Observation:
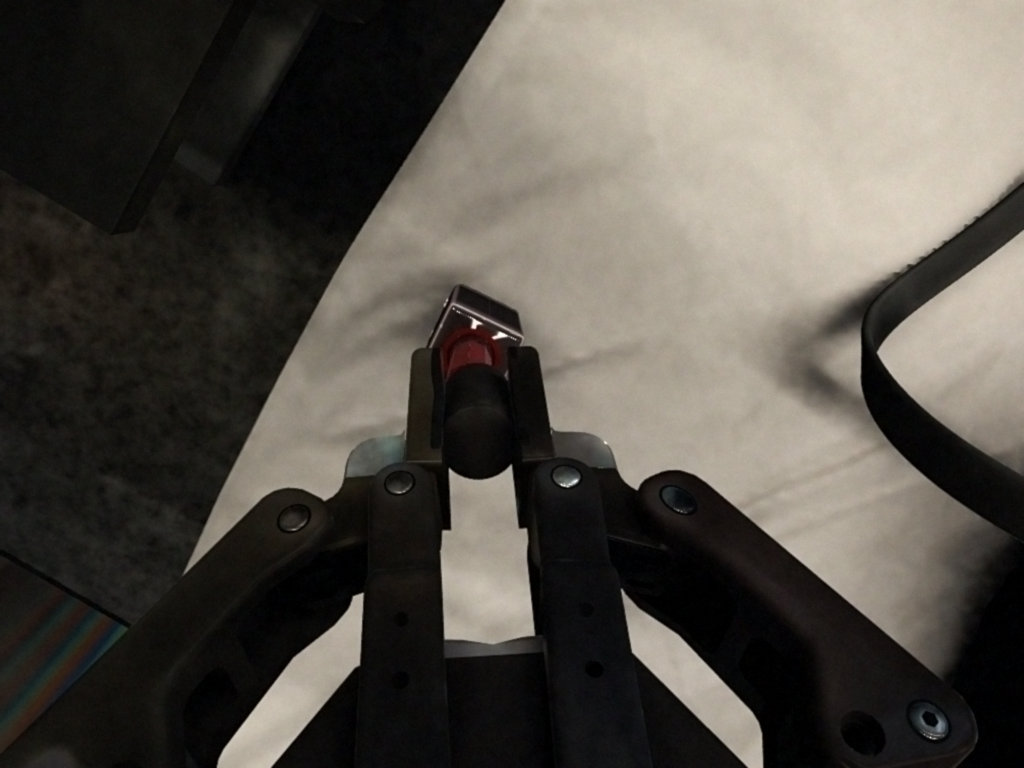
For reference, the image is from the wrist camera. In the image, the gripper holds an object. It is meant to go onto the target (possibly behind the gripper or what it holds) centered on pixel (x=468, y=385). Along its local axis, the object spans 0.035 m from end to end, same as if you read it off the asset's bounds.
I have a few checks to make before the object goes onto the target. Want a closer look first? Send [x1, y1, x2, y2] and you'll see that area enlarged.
[380, 330, 530, 480]
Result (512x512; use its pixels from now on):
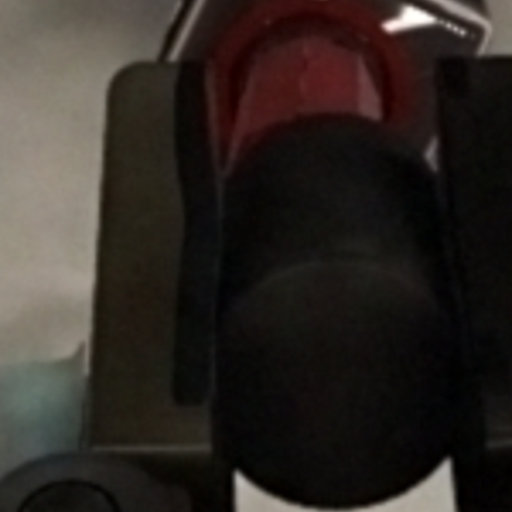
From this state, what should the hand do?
Move the object 2.5 mm to the left and 2.1 mm further from the camera. Then push it straight on.
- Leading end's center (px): (333, 220)
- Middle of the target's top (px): (301, 189)
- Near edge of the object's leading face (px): (336, 110)
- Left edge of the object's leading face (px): (219, 217)
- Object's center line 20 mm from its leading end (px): (335, 307)
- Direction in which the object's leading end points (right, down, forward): [-0.05, -0.27, 0.96]
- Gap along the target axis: 14.8 mm
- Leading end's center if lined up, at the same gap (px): (298, 246)
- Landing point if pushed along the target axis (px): (333, 165)
